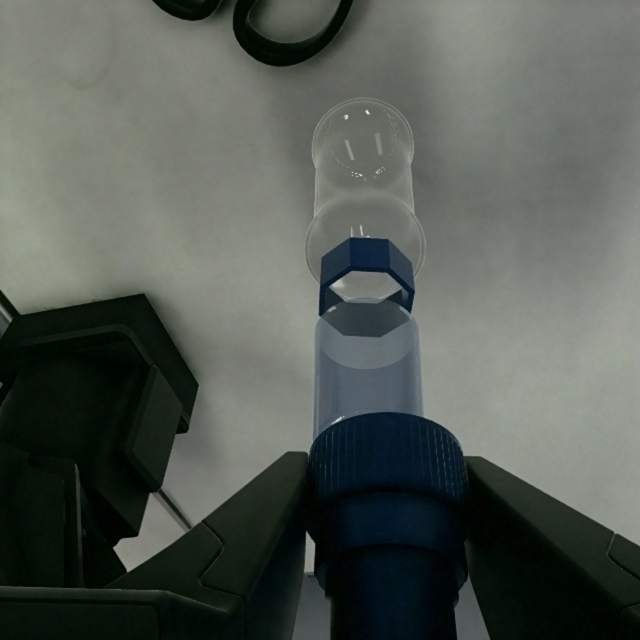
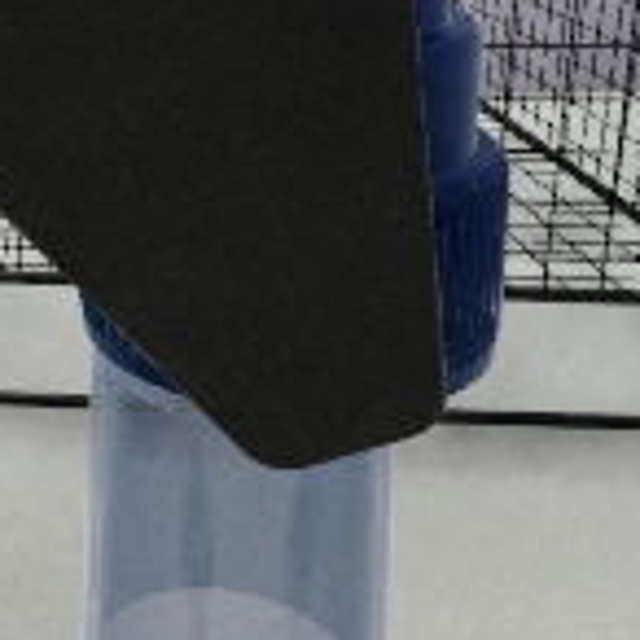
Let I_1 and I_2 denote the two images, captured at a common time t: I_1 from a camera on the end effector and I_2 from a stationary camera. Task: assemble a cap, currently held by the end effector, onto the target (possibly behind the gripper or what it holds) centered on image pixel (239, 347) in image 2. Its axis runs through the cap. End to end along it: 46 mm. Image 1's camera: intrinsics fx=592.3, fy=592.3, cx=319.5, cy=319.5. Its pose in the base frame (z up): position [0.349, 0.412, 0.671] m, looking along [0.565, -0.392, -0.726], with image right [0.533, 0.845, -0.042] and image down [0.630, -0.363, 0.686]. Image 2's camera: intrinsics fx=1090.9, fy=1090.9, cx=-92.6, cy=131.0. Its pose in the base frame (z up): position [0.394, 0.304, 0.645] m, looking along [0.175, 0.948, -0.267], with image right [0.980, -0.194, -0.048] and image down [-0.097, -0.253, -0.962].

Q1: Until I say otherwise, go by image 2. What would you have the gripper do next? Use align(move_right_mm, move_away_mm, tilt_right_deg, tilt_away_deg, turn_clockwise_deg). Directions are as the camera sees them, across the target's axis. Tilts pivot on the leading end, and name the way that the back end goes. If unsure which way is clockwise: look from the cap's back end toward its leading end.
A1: align(-2.5, -3.0, 1, 0, 0)
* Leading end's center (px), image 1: (385, 459)
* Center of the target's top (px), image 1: (368, 447)
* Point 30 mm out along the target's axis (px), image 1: (372, 622)
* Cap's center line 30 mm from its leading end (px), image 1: (392, 634)
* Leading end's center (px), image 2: (277, 320)
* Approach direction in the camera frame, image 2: [0.05, 0.96, 0.27]
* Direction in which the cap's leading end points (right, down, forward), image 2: [0.07, 0.96, 0.26]
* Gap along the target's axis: 0.9 mm
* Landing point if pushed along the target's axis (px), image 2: (277, 332)
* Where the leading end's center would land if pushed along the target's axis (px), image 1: (384, 455)
